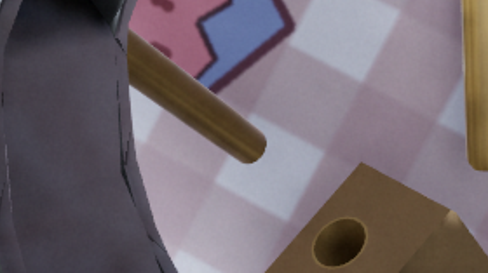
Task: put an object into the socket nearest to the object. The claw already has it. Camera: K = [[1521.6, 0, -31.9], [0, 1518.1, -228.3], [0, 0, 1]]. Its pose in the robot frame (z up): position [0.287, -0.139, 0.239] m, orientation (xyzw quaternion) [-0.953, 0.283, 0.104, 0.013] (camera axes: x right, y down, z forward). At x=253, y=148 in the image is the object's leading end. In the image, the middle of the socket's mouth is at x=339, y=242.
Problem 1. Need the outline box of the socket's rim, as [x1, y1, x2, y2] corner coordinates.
[314, 218, 365, 266]
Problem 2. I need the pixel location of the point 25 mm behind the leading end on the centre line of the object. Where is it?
x=153, y=74
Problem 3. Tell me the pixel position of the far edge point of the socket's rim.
x=326, y=226
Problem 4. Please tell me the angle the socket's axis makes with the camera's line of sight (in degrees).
47 deg
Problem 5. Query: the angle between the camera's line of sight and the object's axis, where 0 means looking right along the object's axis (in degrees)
36 deg
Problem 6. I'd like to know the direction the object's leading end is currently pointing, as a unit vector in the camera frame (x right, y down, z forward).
[0.61, 0.52, 0.60]
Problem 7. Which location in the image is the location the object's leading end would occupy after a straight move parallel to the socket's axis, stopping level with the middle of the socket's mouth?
x=308, y=218
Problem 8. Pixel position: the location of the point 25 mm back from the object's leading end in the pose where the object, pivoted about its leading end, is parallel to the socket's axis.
x=155, y=24
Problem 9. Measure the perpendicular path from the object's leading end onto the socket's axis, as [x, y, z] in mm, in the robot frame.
[2.8, -3.0, 5.9]
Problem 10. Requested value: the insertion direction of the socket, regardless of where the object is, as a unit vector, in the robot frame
[0.00, -0.89, -0.45]
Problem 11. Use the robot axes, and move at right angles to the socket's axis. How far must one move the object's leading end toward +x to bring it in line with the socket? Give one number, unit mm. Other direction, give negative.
2.8
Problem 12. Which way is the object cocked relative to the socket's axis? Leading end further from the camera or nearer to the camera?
Further
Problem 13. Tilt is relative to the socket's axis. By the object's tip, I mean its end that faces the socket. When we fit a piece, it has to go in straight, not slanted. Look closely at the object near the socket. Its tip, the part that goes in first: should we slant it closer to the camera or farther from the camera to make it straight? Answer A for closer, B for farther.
A
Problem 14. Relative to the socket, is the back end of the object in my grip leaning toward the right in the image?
No
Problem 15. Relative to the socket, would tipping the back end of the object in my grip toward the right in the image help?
Yes
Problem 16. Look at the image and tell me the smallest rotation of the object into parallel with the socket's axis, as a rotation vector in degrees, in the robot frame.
[-17, 3, -5]
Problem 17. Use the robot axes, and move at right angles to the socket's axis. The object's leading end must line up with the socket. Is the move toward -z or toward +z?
+z
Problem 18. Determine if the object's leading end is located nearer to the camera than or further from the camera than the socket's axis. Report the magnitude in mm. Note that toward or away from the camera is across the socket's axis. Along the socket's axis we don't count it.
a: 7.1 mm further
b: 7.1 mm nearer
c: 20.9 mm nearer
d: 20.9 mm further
a
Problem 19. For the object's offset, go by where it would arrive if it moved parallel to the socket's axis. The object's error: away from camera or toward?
Away from the camera.
